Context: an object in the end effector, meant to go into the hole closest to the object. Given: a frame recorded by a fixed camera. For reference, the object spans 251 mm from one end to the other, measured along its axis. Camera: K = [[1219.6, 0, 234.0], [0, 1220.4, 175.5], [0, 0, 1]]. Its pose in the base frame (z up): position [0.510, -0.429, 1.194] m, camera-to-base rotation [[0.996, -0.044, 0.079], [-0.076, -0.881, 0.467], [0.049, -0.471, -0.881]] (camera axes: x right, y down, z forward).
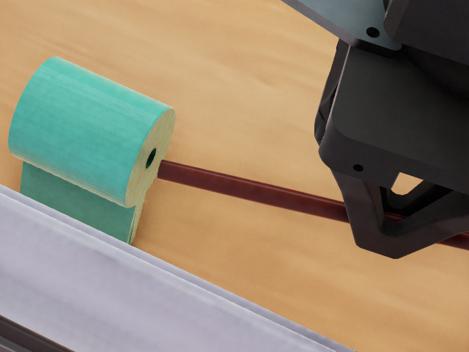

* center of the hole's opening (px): (150, 158)
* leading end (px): (160, 169)
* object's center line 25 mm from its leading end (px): (236, 187)
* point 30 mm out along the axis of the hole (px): (235, 196)
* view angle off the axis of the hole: 76.6°
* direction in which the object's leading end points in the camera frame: [-0.97, -0.22, 0.12]
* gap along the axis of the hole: 5 mm
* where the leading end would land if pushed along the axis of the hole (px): (146, 163)
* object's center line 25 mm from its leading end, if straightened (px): (231, 201)
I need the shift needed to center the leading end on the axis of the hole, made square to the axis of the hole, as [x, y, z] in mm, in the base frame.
[1.5, 2.6, -1.7]
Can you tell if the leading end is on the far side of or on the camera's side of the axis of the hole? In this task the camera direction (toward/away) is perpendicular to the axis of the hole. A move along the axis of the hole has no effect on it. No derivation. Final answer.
camera's side
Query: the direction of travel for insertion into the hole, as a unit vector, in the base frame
[-0.87, 0.50, 0.00]
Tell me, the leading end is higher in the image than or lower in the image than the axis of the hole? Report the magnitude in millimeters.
2 mm lower
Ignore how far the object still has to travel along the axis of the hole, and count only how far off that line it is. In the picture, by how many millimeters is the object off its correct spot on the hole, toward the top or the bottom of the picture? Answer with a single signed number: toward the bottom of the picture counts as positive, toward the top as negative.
+2 mm
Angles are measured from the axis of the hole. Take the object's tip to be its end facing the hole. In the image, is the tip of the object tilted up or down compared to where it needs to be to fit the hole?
down
